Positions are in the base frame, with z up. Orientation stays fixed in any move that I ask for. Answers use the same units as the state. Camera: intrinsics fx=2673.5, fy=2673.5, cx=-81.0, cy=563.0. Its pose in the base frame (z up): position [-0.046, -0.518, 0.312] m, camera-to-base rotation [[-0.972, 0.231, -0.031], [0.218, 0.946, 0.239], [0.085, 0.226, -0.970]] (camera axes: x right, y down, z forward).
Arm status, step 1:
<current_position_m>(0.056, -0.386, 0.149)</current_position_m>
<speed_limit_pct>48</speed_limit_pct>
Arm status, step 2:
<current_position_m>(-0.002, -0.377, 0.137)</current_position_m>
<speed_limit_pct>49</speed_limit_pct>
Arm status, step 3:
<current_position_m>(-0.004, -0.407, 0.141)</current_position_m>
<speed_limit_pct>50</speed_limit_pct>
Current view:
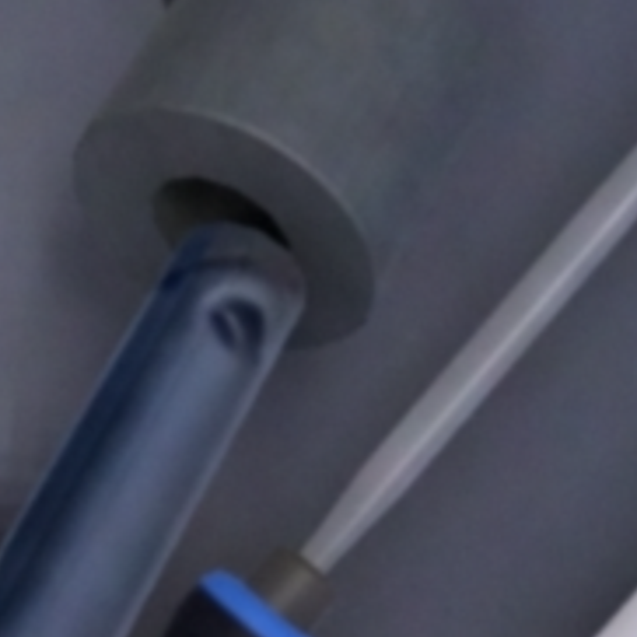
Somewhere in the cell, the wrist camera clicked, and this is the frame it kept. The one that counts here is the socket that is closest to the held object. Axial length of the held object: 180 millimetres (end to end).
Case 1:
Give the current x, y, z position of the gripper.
(-0.004, -0.407, 0.141)
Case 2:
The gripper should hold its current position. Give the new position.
(-0.004, -0.407, 0.141)
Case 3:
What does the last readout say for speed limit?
50%
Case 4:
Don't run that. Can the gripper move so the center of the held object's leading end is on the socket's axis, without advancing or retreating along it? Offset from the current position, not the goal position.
(0.002, -0.004, 0.001)
